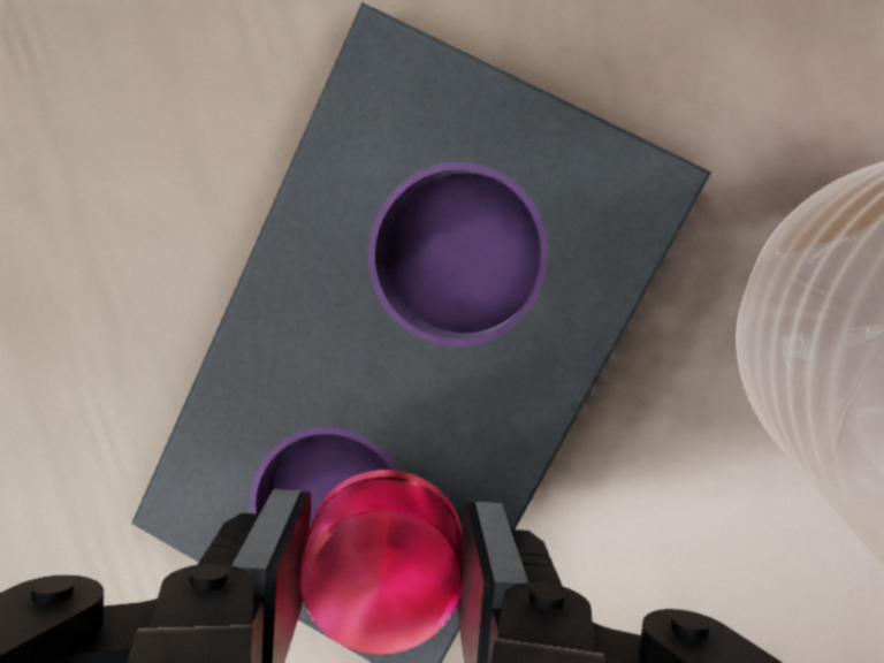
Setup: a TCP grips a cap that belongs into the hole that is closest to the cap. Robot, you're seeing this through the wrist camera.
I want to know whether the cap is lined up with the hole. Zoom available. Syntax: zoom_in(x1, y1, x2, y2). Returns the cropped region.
zoom_in(200, 223, 640, 663)
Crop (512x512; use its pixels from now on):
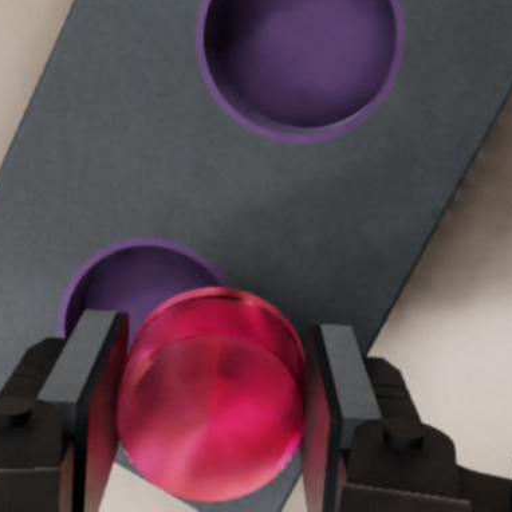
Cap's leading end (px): (216,369)
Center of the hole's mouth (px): (150,335)
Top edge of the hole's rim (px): (148,245)
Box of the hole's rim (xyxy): [64, 245, 239, 422]
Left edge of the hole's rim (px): (63,329)
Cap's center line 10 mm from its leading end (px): (213,399)
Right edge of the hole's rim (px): (240,340)
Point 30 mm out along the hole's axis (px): (88,402)
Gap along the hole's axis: 9 mm
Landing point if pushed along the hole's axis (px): (228,351)
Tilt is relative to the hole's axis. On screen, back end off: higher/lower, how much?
Lower, 6°
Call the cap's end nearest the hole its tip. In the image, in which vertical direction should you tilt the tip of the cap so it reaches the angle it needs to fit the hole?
Down
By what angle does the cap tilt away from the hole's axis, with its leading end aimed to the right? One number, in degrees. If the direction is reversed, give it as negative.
-11
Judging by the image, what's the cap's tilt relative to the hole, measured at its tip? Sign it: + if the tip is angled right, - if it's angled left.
-11°
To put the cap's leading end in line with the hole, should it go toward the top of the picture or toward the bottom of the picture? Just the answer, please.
Up
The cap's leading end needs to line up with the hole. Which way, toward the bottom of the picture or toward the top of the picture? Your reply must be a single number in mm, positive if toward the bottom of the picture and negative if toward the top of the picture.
-2
